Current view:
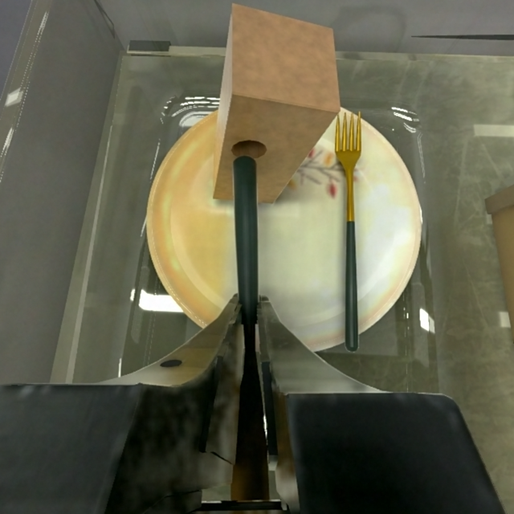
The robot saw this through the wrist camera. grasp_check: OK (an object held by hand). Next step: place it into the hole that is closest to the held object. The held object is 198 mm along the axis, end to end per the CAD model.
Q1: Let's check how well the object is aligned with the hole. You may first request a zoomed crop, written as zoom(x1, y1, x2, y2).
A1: zoom(200, 100, 310, 210)
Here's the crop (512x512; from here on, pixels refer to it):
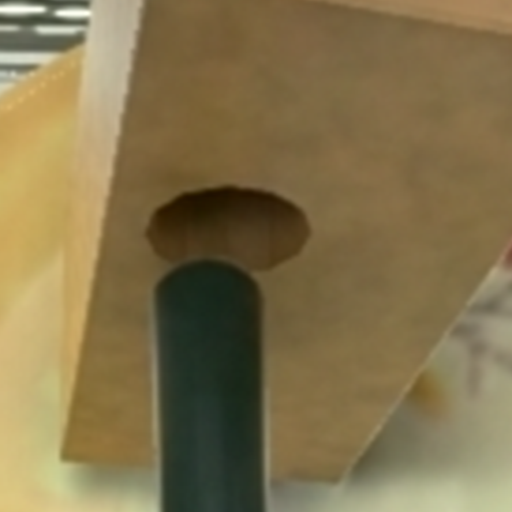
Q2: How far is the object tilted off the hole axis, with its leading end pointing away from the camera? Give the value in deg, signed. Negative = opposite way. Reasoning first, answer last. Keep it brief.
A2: Leading end at [206, 270]
20 mm back along its center line: [210, 424]
If it were straight, that would be at [207, 426]
The difference has a component of 2.4 px nearer to the camera
At about 3.93 px/mm, that's 2.4 / 3.93 = 0.6 mm
Its tail end leans asin(0.6 / 20) = 2° that way, so its leading end points further from the camera
Answer: 2
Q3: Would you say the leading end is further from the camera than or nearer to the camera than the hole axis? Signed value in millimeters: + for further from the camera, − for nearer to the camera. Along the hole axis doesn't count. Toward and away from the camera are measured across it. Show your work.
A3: Leading end at [206, 270], hole at [228, 233]
Gap along the axis ≈ 0.8 mm
Pushed straight in, it lands at [206, 264]
Its miss has a component of 31.2 px further from the camera
Scale that way ≈ 5.07 px/mm
Offset = 31.2 / 5.07 = 6.2 mm
Answer: 6.2
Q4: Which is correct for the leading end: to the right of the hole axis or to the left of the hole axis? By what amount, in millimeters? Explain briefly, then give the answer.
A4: Leading end at [206, 270], hole at [228, 233]
Gap along the axis ≈ 0.8 mm
Pushed straight in, it lands at [206, 264]
Its miss has a component of 22.0 px to the left
Scale that way ≈ 8.53 px/mm
Offset = 22.0 / 8.53 = 2.6 mm
Answer: 2.6 mm left
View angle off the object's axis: 56 deg
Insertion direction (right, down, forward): [-0.02, -0.98, 0.21]
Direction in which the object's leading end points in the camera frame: [-0.04, -0.97, 0.24]
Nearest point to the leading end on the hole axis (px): [228, 239]
